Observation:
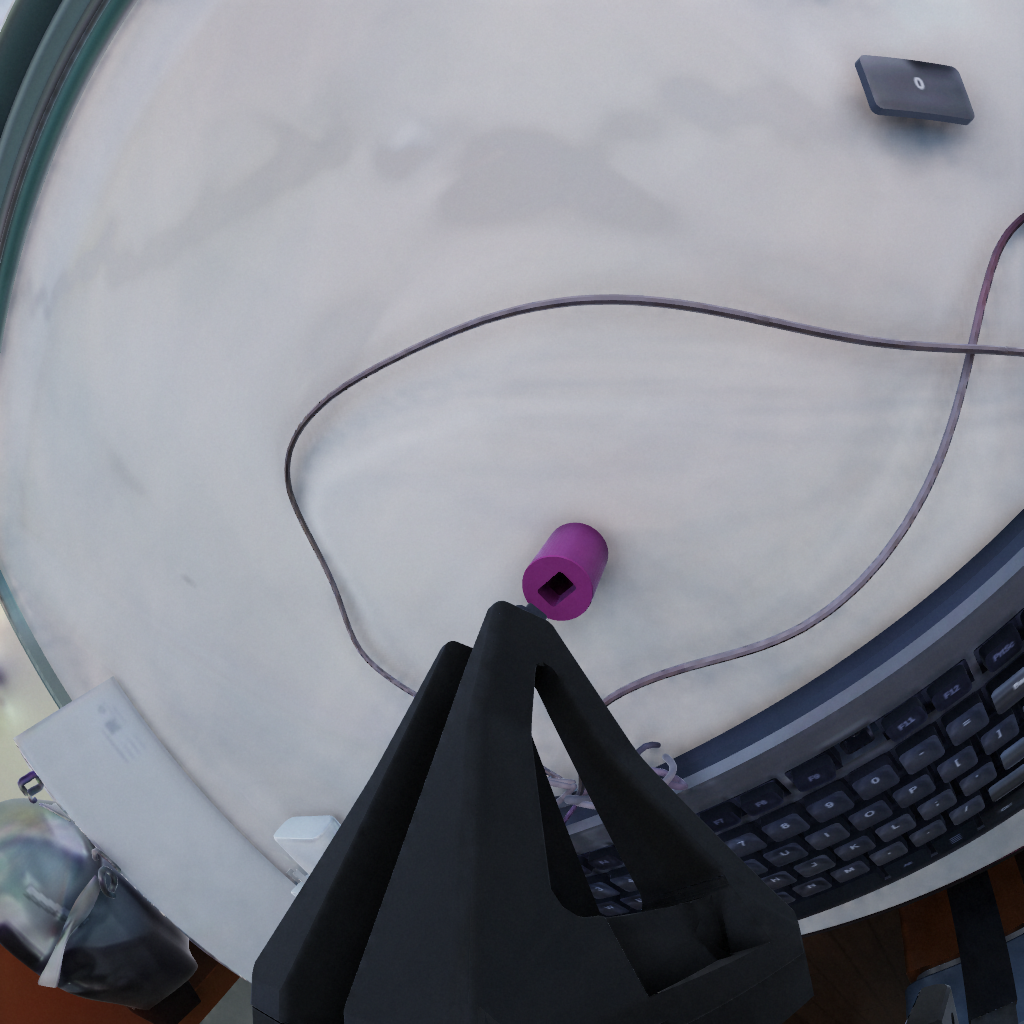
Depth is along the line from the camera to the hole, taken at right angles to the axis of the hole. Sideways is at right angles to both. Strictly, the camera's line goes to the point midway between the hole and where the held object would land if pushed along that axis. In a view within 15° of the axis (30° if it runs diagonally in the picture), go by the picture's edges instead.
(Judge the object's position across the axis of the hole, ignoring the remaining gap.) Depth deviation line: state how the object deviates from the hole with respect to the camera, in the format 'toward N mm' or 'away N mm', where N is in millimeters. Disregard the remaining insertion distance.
toward 3.6 mm

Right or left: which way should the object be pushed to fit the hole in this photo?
It should be pushed to the right.

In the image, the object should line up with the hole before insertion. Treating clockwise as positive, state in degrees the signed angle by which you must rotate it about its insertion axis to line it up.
+7°
